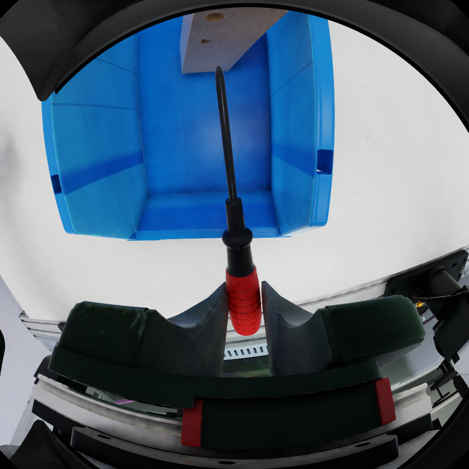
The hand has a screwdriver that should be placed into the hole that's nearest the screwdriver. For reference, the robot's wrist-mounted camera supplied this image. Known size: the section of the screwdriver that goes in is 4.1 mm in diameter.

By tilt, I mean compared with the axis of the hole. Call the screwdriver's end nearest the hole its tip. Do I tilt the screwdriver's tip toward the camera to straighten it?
No.
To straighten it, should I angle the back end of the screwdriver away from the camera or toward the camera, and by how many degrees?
Toward the camera, 3 degrees
